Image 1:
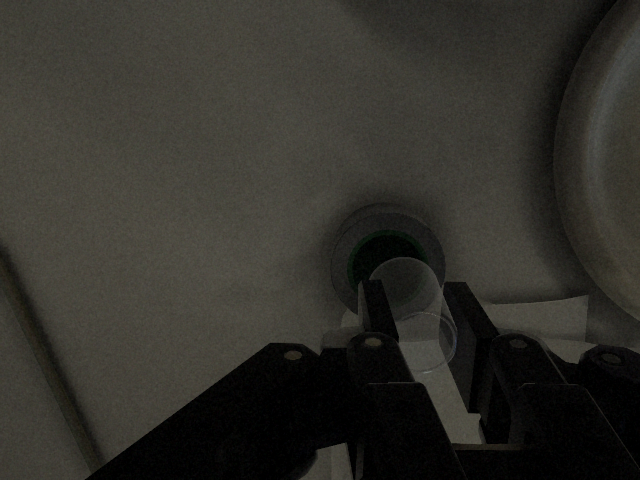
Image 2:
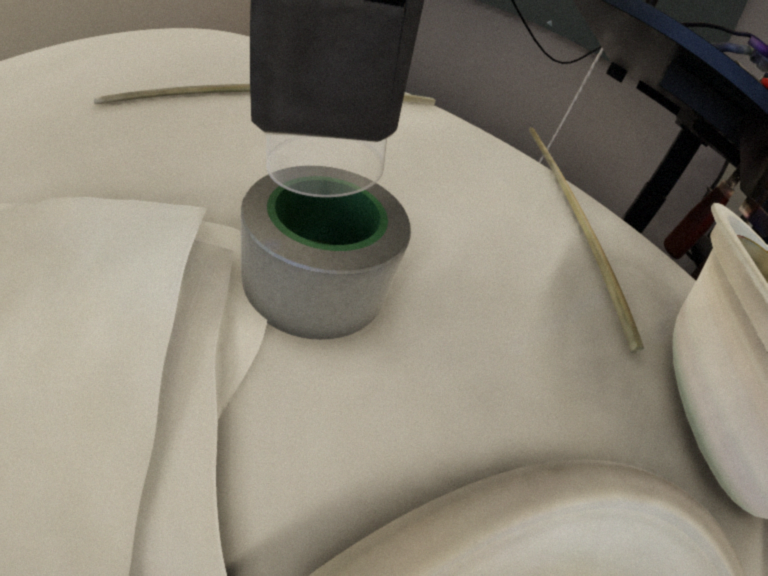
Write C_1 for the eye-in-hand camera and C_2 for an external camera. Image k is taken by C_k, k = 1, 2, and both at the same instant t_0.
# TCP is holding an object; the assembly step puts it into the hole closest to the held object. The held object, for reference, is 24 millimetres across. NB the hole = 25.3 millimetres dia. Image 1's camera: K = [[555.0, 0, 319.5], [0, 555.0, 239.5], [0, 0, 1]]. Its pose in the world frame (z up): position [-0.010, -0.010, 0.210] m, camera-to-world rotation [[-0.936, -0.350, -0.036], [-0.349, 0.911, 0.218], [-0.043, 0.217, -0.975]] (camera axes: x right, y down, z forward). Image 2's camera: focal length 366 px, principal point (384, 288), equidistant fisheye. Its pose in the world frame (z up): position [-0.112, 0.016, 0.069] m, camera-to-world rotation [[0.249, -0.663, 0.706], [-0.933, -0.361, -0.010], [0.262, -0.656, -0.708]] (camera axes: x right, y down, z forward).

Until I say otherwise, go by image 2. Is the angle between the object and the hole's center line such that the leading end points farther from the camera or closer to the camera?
farther

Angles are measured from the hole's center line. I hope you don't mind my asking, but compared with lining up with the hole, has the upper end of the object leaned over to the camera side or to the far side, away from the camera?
Camera side

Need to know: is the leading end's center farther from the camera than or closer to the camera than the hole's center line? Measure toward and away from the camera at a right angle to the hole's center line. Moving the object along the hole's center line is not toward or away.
closer

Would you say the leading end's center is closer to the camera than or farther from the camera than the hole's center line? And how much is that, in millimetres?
closer, 4.0 mm

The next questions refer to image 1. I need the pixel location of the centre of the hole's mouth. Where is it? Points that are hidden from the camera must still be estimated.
(387, 269)

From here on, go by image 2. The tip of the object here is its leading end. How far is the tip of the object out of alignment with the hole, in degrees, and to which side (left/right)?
7 degrees, right

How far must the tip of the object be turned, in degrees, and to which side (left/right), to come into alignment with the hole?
7 degrees, left

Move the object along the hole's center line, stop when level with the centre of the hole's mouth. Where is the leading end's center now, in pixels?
(314, 216)

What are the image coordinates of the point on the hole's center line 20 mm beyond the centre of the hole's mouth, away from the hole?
(345, 132)

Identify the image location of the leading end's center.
(325, 161)

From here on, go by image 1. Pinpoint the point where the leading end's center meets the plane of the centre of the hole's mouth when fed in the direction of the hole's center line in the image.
(398, 278)

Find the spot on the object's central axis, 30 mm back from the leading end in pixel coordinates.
(418, 335)

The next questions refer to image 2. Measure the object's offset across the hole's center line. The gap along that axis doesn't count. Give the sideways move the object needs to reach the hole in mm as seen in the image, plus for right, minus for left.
+2.8 mm

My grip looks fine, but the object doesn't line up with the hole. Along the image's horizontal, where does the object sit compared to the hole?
To the left of it.

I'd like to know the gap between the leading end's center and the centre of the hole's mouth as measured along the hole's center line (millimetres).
14.4 mm

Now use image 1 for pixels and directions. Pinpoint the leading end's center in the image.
(402, 290)

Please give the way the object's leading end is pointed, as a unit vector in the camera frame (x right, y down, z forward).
[-0.02, -0.34, 0.94]

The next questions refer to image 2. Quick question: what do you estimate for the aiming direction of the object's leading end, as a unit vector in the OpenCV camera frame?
[-0.14, 0.62, 0.77]

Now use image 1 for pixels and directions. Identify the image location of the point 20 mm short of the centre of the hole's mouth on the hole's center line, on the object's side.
(392, 286)

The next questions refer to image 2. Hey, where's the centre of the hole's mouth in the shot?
(328, 208)

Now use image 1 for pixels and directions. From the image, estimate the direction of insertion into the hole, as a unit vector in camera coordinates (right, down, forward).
[0.04, -0.22, 0.98]

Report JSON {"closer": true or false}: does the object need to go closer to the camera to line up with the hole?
{"closer": true}

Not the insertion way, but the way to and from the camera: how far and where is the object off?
4.1 mm too far from the camera

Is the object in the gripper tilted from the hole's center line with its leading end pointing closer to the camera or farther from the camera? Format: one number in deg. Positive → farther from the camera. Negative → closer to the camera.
-8

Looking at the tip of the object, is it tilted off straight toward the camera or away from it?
Toward
